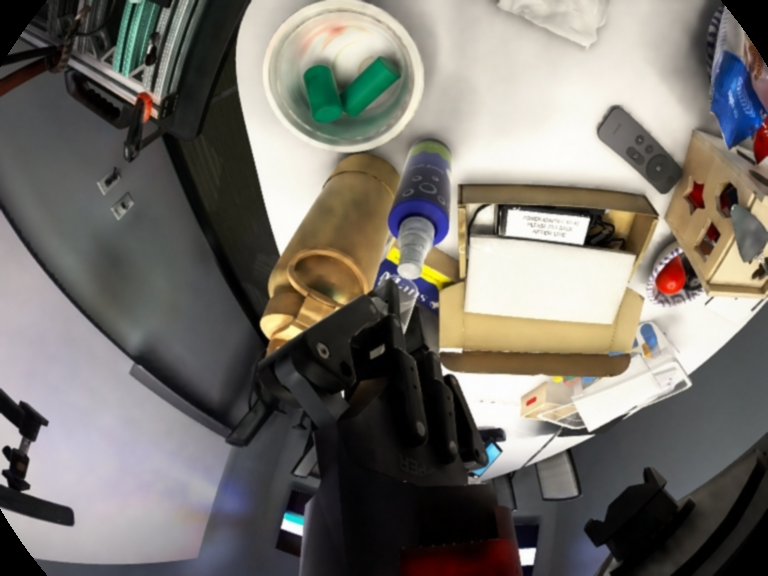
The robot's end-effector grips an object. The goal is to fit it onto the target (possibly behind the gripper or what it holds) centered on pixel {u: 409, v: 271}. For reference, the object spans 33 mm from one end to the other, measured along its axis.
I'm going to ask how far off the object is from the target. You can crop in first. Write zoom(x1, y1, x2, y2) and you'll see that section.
zoom(340, 230, 440, 330)
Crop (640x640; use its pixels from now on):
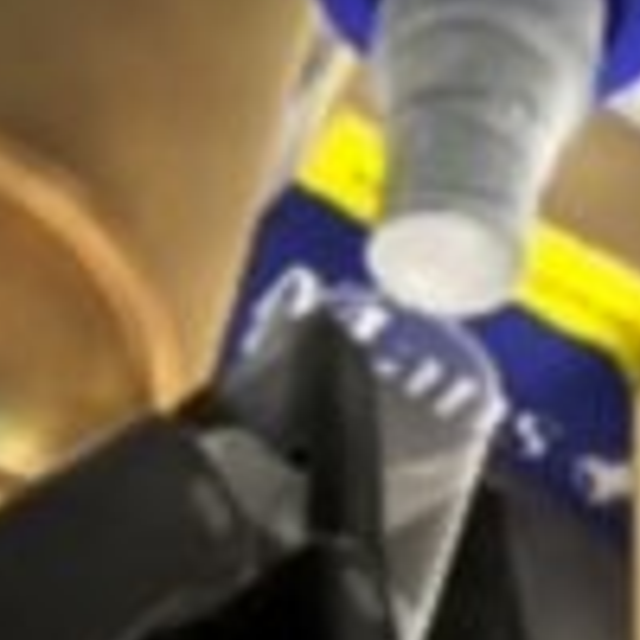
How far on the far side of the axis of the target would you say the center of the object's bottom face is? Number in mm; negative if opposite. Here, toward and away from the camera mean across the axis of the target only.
1.5
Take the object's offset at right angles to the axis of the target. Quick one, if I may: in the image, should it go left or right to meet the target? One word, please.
right
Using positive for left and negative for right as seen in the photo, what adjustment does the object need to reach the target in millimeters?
-5.1 mm
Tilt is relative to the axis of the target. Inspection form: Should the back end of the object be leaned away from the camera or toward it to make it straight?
The back end should be leaned 4° away from the camera.
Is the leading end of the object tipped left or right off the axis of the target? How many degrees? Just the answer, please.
right, 1°
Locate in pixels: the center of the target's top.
[444, 265]
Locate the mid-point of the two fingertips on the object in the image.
[351, 461]
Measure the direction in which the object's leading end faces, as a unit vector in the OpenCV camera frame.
[0.21, -0.70, 0.68]
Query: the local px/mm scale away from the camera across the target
6.2
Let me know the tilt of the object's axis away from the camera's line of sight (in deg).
47°
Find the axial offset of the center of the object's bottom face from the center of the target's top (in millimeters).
17.1 mm
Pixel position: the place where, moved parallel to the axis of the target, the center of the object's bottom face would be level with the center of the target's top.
[396, 264]
